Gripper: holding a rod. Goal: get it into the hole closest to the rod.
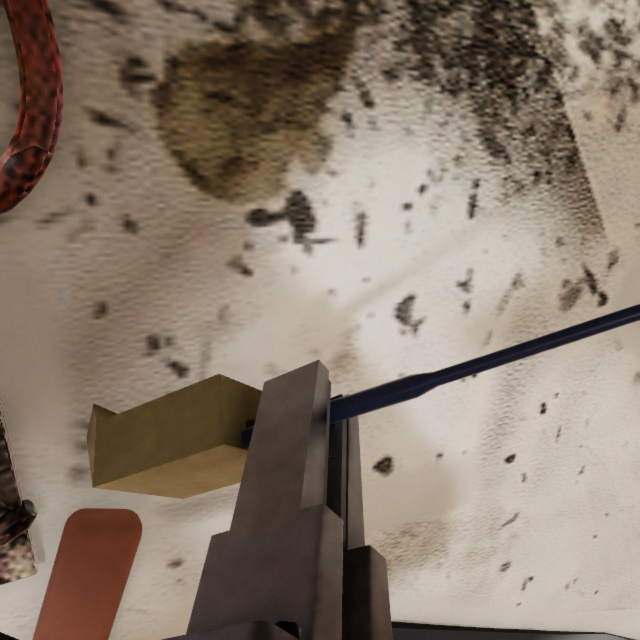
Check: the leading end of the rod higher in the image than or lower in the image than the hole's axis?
Lower
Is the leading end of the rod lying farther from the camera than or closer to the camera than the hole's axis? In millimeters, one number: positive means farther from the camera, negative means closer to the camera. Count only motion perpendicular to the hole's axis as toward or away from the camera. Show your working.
Leading end at [247, 439], hole at [253, 427]
Gap along the axis ≈ 0.7 mm
Pushed straight in, it lands at [245, 439]
Its miss has a component of 11.2 px closer to the camera
Scale that way ≈ 2.27 px/mm
Offset = 11.2 / 2.27 = 4.9 mm
=> -4.9
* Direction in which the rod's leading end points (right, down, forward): [-0.84, 0.34, 0.42]
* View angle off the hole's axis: 56°
